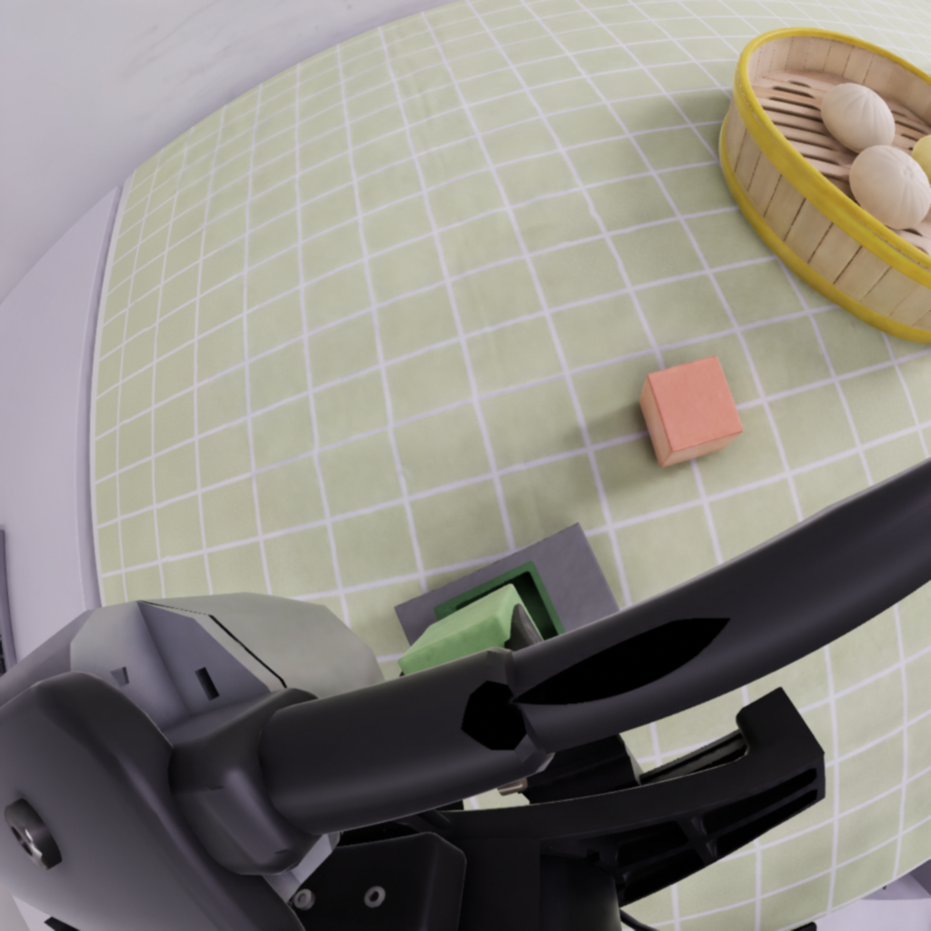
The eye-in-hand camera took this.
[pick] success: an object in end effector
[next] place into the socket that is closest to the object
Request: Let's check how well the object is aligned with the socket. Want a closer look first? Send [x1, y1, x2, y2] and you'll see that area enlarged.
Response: [390, 490, 650, 750]
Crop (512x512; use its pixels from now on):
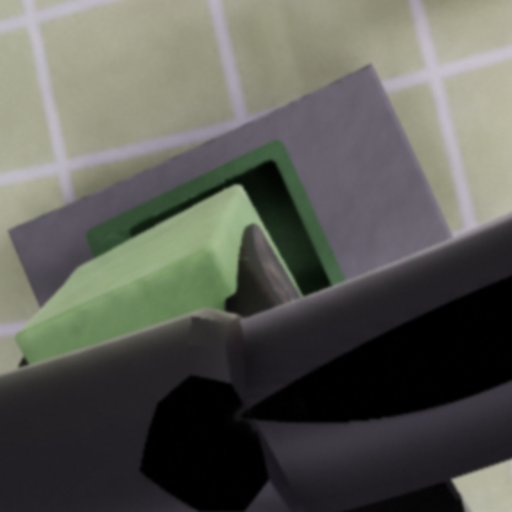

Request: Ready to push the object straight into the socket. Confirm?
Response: Not yet. Tilt the object's back end 9° toward the top of the picture, pivoting on its leading end. Turn it 3° clockwise, as seen from its back end. Then guide it straight in.
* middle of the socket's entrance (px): (222, 286)
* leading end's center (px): (199, 306)
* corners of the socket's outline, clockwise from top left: (96, 235), (273, 157), (353, 334), (173, 406)
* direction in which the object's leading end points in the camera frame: [0.23, 0.02, 0.97]
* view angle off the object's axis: 23°
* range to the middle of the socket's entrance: 19.6 cm
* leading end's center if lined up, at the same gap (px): (201, 305)
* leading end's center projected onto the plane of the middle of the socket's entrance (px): (220, 287)
